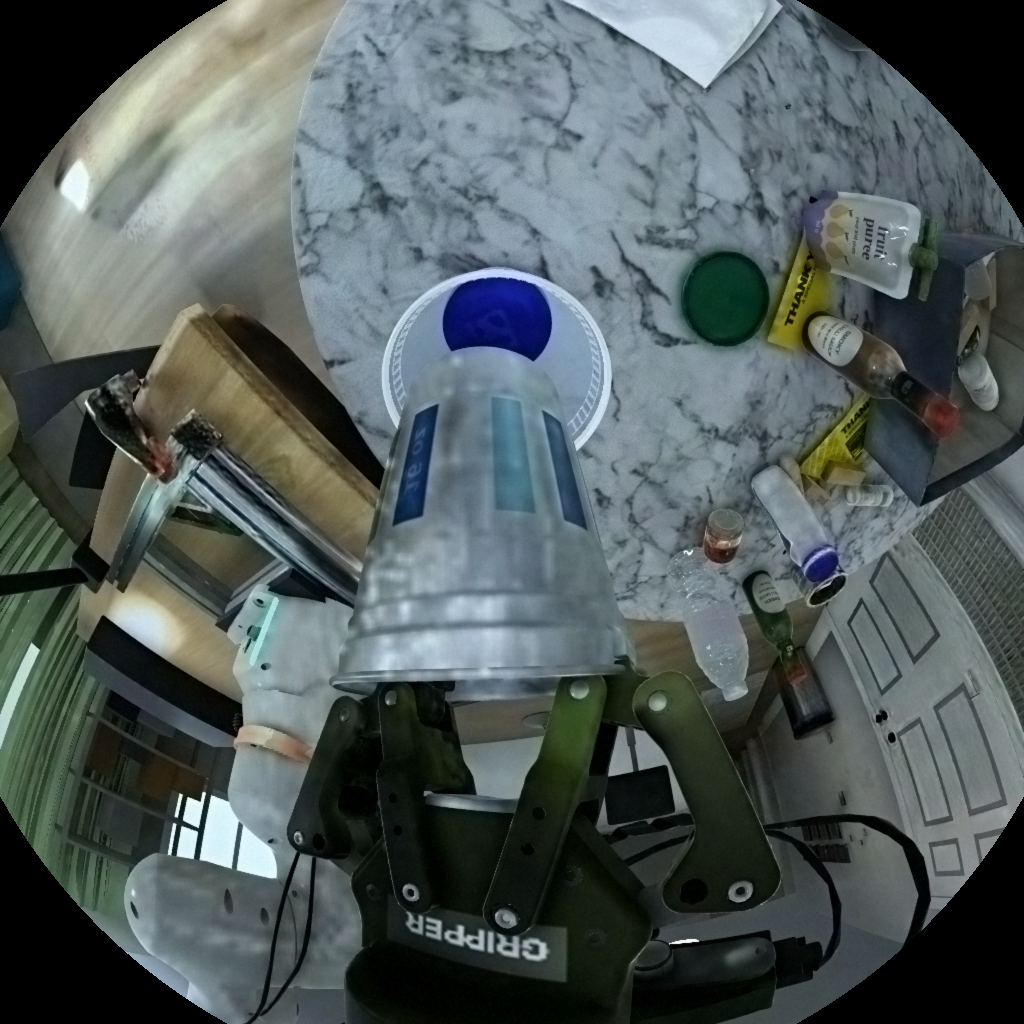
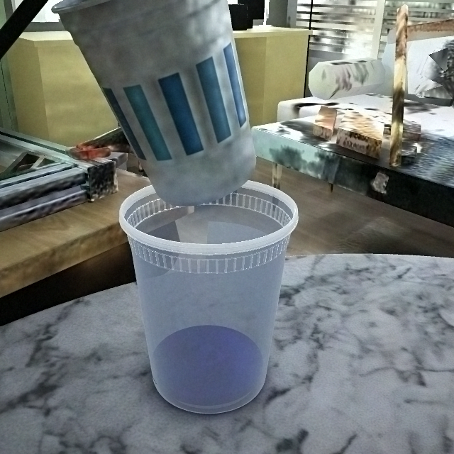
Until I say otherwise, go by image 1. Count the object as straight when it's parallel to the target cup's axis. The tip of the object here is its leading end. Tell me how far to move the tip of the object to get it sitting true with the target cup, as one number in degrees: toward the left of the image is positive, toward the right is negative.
-3°
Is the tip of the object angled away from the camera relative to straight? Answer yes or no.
no
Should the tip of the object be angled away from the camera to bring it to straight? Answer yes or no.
yes
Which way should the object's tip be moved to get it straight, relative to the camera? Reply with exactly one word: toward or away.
away
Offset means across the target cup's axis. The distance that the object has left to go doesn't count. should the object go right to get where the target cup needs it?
yes
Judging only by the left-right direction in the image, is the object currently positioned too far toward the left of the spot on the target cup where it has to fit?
Yes
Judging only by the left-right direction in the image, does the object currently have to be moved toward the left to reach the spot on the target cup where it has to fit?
No
